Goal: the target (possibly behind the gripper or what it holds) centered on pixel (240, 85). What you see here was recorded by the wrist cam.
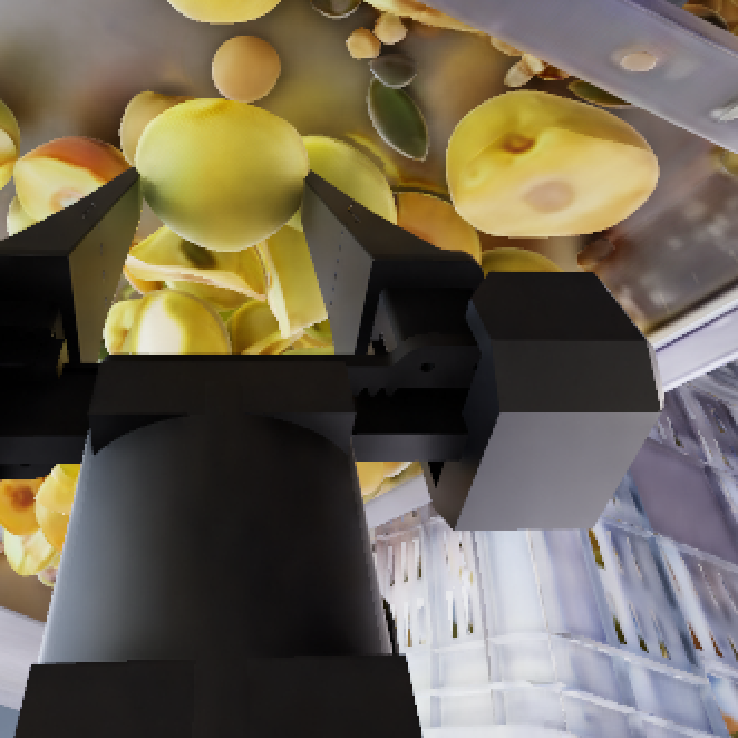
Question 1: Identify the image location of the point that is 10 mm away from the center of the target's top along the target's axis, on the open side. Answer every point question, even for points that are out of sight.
(236, 99)

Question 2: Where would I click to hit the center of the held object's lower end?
(221, 164)

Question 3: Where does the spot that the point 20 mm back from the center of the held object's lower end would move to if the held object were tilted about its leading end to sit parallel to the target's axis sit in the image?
(209, 205)

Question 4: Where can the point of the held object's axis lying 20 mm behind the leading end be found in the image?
(221, 200)

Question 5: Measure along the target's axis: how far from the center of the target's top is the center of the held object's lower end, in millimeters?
41.7 mm

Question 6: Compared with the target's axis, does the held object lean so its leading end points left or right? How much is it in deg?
10° left

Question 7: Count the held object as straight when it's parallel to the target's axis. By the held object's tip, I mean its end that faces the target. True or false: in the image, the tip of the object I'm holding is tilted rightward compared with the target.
False

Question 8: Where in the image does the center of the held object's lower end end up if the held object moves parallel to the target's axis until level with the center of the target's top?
(241, 98)

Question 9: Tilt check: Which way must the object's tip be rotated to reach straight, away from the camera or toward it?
The tip must be rotated 10° toward the camera.

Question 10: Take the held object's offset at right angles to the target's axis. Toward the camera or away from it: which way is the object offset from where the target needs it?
Away

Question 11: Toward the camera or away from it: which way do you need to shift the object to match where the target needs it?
Toward
